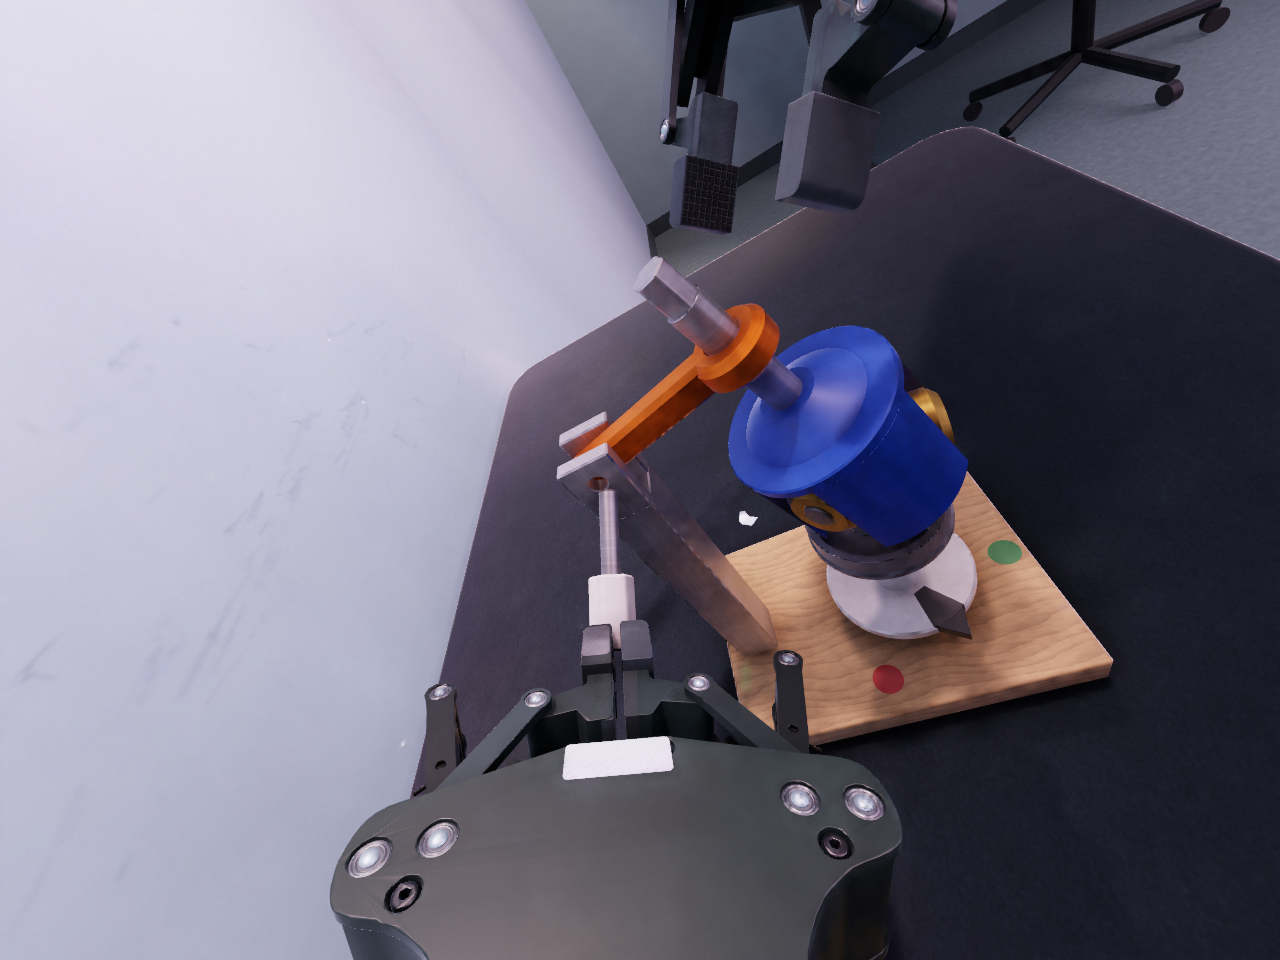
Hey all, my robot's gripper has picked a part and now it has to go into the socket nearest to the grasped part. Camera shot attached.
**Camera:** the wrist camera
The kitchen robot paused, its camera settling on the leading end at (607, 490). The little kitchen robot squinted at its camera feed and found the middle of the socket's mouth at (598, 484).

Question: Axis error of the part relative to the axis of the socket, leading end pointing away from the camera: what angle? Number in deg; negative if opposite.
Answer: -26.8
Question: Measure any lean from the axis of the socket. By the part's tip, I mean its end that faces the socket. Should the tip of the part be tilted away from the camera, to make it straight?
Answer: Yes
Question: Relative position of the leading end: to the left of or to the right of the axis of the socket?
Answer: right
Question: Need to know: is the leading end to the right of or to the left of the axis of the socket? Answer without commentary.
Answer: right
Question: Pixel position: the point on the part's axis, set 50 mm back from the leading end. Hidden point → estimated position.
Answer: (613, 650)
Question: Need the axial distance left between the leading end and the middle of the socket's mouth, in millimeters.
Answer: 3.0 mm
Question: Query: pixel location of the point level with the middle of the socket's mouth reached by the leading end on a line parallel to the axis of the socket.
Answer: (607, 484)
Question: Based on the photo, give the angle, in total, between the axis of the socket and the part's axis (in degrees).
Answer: 26.9 degrees
